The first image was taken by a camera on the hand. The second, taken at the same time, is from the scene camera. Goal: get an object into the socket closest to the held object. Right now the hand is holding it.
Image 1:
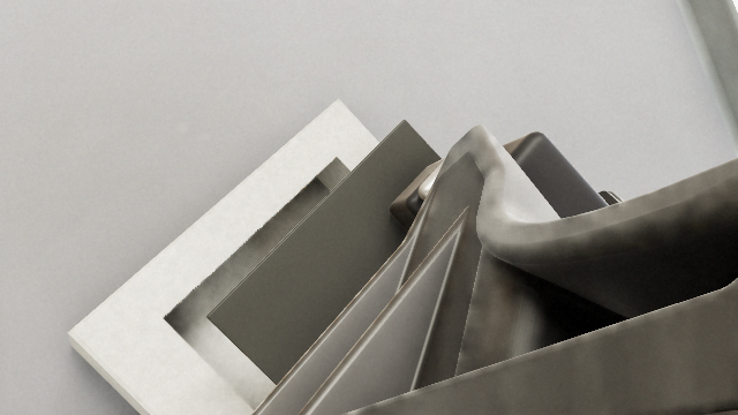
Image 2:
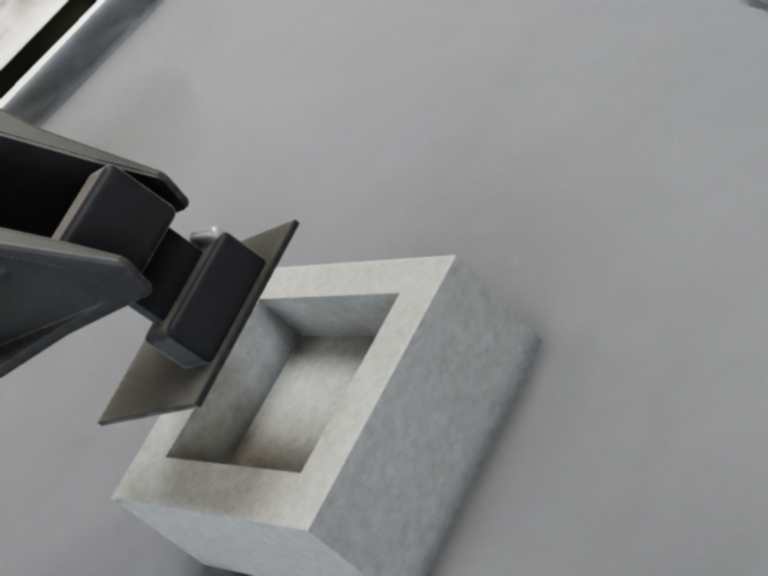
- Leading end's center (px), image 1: [392, 296]
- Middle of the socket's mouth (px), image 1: [328, 305]
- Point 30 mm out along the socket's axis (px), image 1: [366, 289]
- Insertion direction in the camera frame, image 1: [-0.38, 0.26, 0.89]
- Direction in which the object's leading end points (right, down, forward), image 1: [-0.29, 0.13, 0.95]
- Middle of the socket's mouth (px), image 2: [278, 378]
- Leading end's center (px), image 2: [197, 328]
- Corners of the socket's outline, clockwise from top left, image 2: [259, 299], [399, 293], [300, 473], [165, 457]
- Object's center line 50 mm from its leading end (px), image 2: [53, 230]
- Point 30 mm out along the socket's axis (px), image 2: [209, 320]
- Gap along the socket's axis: 0.033 m
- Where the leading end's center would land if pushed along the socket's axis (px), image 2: [274, 393]
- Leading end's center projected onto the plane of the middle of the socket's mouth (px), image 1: [346, 312]
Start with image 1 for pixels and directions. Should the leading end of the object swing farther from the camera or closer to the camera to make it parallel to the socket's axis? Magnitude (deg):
Closer, 8°
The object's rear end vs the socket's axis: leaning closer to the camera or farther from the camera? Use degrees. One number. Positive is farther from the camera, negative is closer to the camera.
-8
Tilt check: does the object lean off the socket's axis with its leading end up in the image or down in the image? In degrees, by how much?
Up, 6°
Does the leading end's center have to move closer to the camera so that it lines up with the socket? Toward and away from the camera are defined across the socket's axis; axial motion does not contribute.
Yes
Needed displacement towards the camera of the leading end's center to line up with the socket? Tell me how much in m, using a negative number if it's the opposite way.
0.005
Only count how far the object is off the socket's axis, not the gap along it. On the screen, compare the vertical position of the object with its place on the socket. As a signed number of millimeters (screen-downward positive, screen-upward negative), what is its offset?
+4 mm
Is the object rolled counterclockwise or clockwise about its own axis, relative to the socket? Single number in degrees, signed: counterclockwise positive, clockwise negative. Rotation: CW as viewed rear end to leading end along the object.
2
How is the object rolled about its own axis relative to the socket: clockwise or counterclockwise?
Counterclockwise
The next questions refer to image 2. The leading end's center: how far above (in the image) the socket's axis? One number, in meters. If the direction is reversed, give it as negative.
-0.004
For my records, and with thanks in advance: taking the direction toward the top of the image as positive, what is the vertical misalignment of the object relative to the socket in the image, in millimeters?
-4 mm
